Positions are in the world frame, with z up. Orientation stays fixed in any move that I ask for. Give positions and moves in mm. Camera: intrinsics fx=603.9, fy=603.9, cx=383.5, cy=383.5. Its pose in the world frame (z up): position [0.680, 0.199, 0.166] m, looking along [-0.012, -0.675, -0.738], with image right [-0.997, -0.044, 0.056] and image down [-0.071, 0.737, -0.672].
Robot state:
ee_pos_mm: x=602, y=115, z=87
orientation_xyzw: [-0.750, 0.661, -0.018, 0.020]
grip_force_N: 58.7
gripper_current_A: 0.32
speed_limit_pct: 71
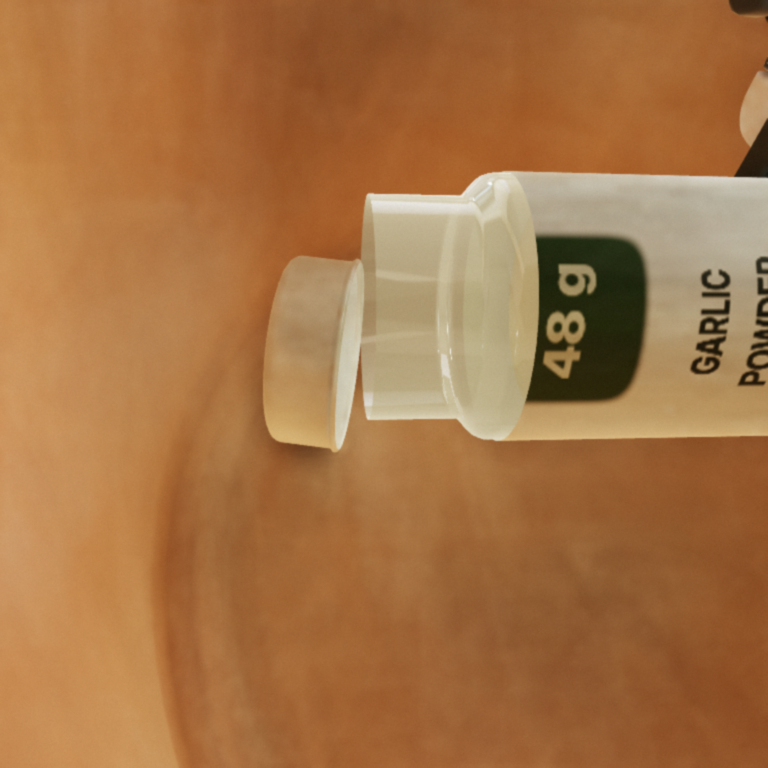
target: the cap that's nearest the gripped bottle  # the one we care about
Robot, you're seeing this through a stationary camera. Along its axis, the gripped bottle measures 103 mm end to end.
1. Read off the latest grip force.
58.7 N
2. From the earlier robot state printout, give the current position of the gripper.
x=602, y=115, z=87
